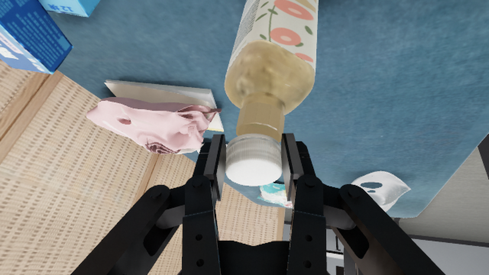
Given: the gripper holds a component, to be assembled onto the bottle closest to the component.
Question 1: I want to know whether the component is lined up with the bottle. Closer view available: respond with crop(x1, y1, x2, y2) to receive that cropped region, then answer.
crop(200, 90, 310, 200)
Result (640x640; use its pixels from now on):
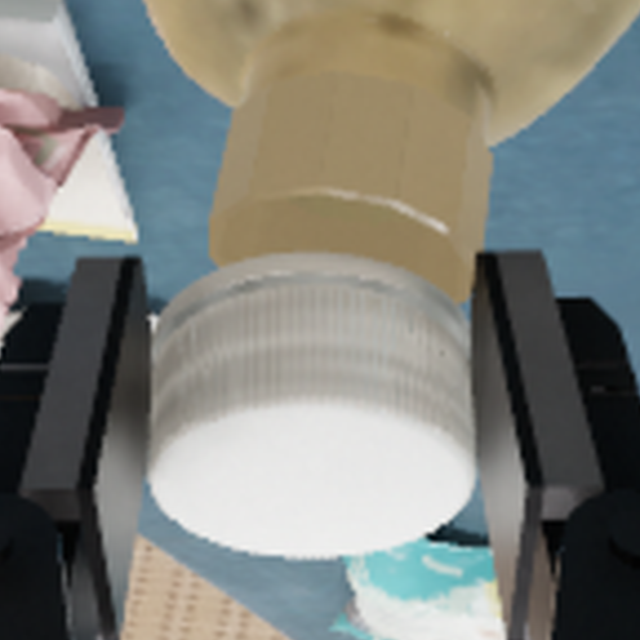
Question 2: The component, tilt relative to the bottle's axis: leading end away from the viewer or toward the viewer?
away
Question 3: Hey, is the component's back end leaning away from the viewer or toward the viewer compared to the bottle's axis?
toward
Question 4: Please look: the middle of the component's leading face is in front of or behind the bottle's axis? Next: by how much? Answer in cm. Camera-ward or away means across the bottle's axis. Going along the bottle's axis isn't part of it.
0.7 cm behind
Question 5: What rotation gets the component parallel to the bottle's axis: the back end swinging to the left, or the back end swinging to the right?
left
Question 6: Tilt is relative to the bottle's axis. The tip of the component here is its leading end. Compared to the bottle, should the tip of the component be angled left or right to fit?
Right.
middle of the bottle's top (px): (340, 261)
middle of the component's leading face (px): (310, 349)
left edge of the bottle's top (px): (204, 239)
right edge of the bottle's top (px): (478, 284)
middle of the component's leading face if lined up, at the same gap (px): (330, 327)
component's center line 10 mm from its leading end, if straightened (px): (296, 427)
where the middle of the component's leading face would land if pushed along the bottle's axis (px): (320, 286)
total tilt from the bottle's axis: 13.3°
